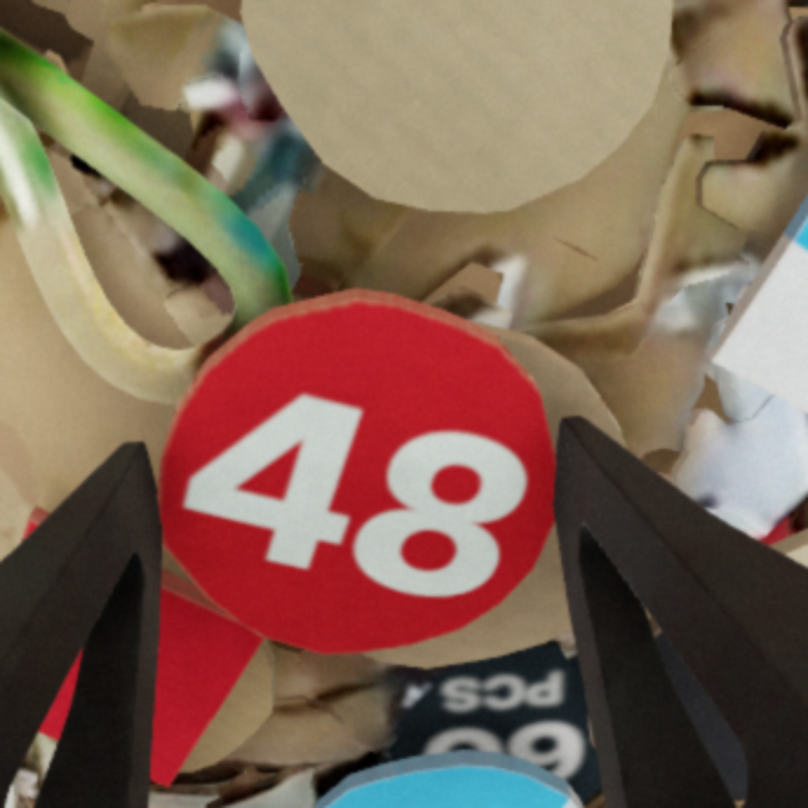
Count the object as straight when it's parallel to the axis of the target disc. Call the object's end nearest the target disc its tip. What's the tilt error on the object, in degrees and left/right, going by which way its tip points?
5.9° left
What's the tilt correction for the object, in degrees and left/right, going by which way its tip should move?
5.9° right
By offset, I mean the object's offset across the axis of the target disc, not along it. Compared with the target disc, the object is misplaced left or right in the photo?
Left
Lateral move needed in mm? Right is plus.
13 mm
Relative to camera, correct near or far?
Far
